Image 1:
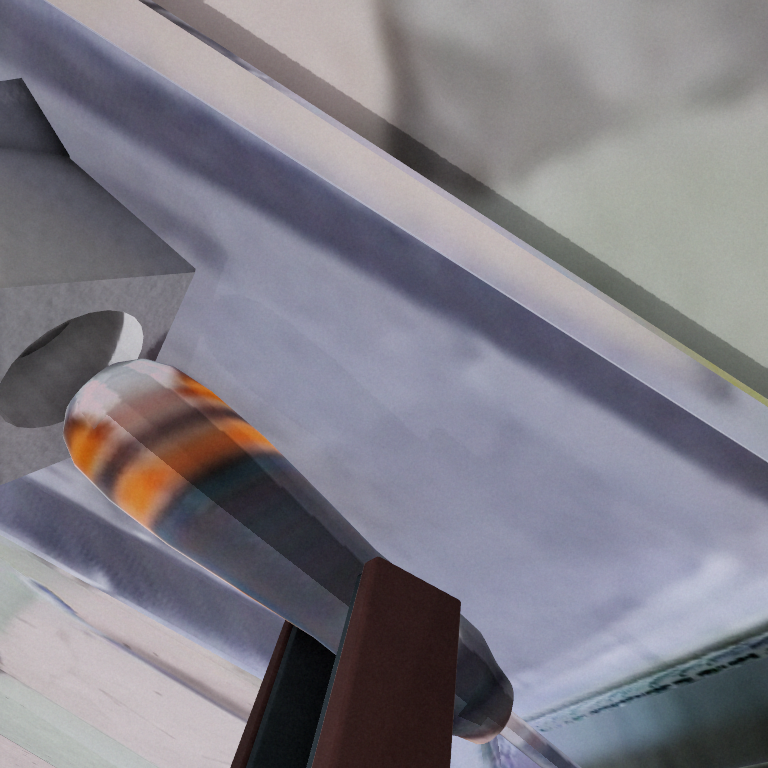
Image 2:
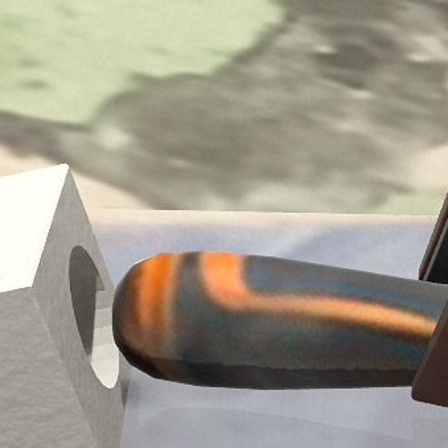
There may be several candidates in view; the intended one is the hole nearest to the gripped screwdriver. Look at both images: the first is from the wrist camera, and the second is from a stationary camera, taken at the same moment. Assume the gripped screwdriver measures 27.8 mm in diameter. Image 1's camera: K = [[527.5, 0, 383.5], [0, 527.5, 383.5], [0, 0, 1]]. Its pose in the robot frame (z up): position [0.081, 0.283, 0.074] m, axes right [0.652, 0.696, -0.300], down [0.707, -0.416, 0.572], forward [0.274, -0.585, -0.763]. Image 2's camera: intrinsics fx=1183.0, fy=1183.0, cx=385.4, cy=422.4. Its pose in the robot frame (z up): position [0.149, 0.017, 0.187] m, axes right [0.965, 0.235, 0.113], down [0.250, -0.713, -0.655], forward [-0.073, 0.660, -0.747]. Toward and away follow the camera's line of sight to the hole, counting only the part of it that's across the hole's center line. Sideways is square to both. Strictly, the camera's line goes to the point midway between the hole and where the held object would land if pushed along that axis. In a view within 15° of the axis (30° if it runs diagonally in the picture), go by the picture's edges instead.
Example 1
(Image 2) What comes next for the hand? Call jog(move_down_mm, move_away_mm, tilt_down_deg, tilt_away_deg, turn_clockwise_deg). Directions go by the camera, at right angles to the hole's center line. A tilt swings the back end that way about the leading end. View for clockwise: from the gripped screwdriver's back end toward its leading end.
jog(0.0, 0.1, -15, 0, 0)
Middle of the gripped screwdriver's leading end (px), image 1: (91, 385)
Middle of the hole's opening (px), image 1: (77, 370)
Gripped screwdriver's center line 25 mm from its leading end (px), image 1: (190, 466)
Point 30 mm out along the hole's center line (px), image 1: (181, 472)
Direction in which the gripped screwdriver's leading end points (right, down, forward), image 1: [-0.75, -0.66, -0.11]
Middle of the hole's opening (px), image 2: (95, 317)
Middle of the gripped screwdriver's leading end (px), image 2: (115, 312)
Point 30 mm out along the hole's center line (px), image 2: (236, 287)
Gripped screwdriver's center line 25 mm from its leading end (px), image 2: (236, 320)
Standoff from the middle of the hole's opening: 4 mm
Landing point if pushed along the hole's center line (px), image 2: (95, 317)
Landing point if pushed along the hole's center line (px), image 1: (77, 371)
